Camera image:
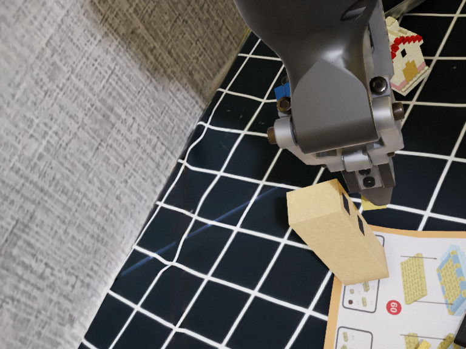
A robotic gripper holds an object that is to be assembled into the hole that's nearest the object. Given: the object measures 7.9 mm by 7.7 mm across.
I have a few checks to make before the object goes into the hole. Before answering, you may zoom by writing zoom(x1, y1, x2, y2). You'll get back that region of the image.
zoom(290, 150, 390, 250)
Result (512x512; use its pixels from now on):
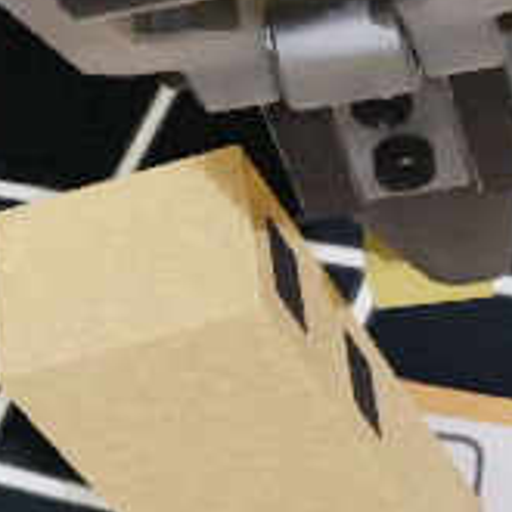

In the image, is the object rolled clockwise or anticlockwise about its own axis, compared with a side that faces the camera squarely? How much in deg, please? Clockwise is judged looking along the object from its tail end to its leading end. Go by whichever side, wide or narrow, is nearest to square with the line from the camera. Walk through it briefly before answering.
Across its leading end, its midline runs from [366, 224] to [369, 289]
Square to the camera, that would run from [362, 218] to [372, 294]
So it's rolled about 32° clockwise
=> Clockwise, 32°

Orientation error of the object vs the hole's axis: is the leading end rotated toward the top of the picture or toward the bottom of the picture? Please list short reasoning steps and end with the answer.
Leading end at [367, 256]
10 mm back along its center line: [469, 245]
If it were straight, that would be at [465, 231]
The difference has a component of 14.4 px toward the bottom of the picture
At about 10.12 px/mm, that's 14.4 / 10.12 = 1.4 mm
Its tail end leans asin(1.4 / 10) = 8° that way, so its leading end points toward the top of the picture
=> Up

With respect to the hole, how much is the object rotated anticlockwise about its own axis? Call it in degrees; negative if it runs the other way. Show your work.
Across its leading end, its midline runs from [366, 224] to [369, 289]
Matched to the hole, that would run from [365, 223] to [369, 290]
So it's rolled about 2° clockwise
=> -2

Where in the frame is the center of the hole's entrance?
[286, 274]

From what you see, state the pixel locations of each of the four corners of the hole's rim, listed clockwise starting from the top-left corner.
[266, 215], [295, 257], [306, 332], [277, 291]

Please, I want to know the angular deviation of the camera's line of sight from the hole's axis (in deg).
78°

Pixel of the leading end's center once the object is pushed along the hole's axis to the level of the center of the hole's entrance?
[286, 278]
